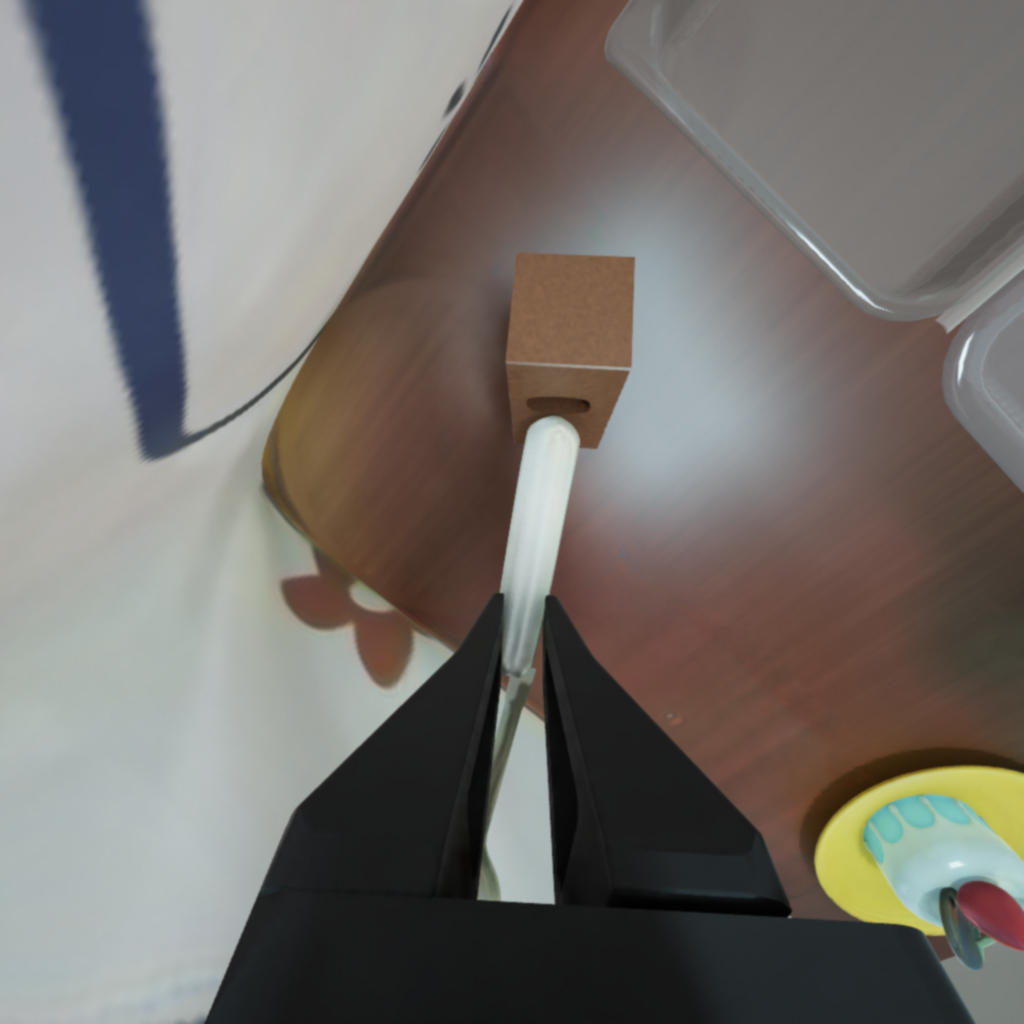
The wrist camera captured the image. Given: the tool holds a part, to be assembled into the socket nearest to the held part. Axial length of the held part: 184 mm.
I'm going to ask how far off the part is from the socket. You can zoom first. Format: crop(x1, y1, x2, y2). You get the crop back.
crop(440, 340, 710, 610)
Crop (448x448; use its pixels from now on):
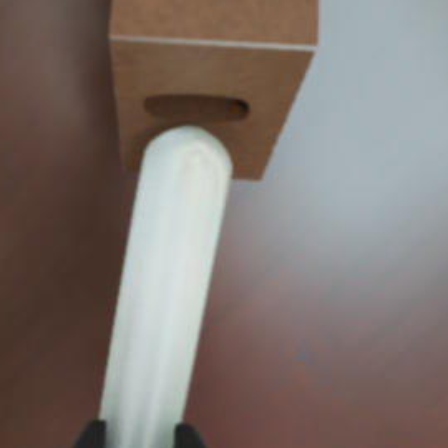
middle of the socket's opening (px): [196, 108]
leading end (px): [194, 130]
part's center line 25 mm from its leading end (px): [170, 250]
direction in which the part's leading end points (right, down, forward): [0.20, -0.96, 0.21]
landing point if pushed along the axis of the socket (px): [195, 115]
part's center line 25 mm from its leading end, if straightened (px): [185, 252]

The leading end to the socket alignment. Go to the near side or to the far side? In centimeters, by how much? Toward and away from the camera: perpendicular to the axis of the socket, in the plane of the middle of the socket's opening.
near side, 0.27 cm

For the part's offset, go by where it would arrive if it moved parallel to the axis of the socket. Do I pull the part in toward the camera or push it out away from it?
Pull it in toward the camera, 2.7 mm.

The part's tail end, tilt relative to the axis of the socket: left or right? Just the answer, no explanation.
left

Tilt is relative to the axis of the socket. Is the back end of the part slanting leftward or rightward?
It slants leftward.
